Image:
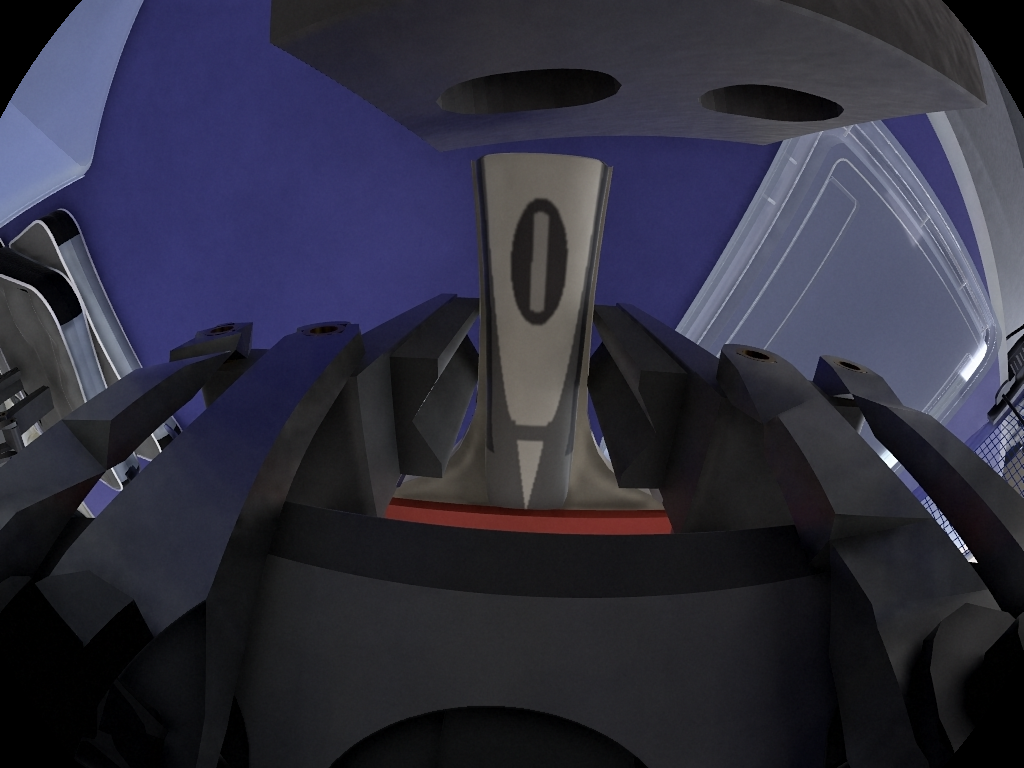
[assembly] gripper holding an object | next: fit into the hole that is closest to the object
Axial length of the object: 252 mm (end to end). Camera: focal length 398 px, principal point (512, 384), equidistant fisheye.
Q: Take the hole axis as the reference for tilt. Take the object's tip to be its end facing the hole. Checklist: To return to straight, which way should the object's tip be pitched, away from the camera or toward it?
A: The tip should be pitched 2° toward the camera.
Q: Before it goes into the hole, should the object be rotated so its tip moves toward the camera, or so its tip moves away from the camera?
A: It should be rotated so its tip moves toward the camera.
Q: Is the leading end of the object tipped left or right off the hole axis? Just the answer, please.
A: Right
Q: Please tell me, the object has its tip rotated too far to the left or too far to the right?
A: Too far to the right.
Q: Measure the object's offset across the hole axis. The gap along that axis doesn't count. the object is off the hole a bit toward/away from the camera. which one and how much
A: away, 15.8 mm
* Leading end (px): (542, 162)
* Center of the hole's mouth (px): (528, 93)
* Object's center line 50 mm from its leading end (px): (534, 351)
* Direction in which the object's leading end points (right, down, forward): [0.03, -0.93, -0.36]
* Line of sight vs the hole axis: 71 deg
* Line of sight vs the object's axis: 79 deg
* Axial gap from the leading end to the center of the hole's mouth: 13.8 mm
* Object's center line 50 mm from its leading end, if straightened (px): (559, 349)
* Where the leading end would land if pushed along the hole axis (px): (536, 111)
